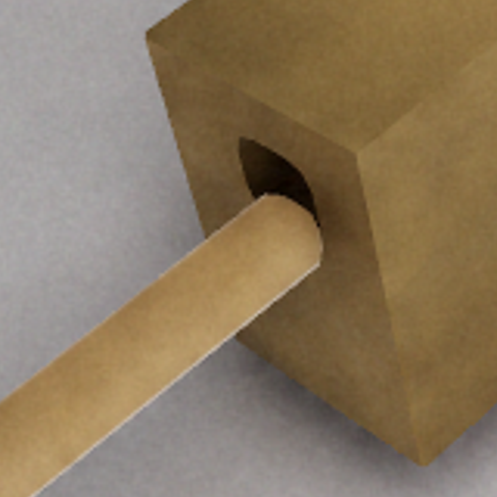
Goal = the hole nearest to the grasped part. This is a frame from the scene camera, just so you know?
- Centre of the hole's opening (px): (278, 188)
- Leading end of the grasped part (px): (299, 223)
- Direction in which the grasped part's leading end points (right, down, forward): [0.74, -0.58, 0.34]
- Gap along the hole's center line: 2.2 mm
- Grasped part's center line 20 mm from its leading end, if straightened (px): (136, 355)
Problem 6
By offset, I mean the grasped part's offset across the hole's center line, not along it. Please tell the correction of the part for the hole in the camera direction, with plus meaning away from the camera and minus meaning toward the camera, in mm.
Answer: +3.5 mm
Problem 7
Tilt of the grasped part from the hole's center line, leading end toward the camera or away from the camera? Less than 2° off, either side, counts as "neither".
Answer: neither
